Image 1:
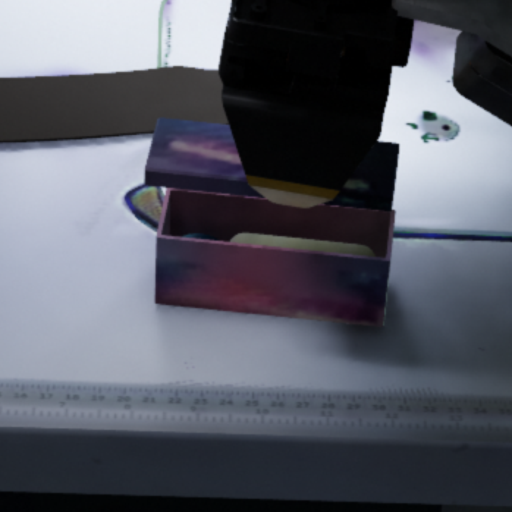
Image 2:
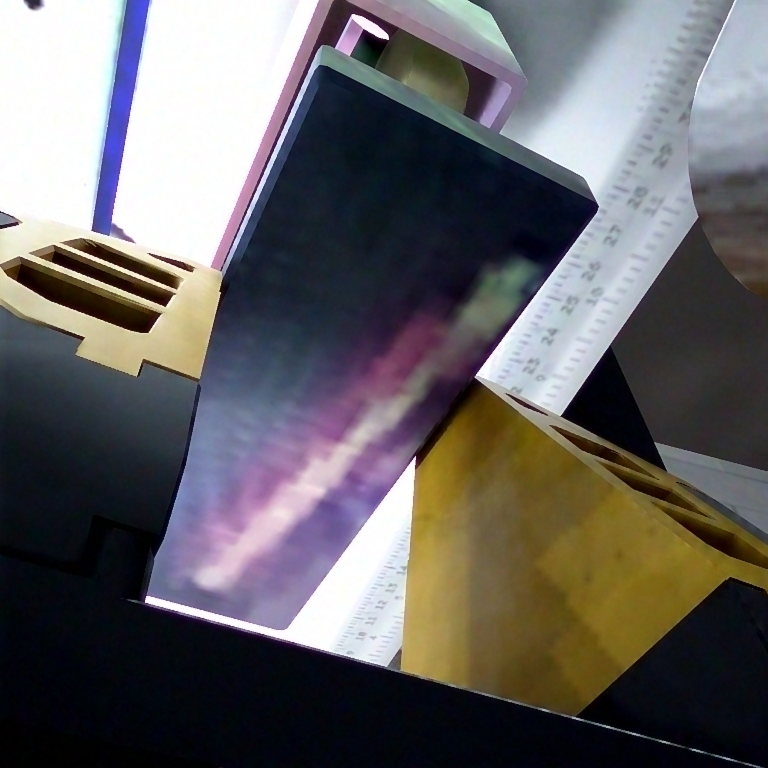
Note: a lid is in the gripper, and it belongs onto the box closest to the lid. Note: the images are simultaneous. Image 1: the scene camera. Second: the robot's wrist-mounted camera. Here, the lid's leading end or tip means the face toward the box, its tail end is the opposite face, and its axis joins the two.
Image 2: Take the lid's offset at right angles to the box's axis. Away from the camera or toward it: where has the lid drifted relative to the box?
Away from it

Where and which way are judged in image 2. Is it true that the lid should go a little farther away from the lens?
No

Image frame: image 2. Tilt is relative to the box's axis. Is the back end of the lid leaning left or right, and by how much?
Left, 2°

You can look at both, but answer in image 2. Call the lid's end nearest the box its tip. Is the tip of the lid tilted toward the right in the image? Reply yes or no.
yes
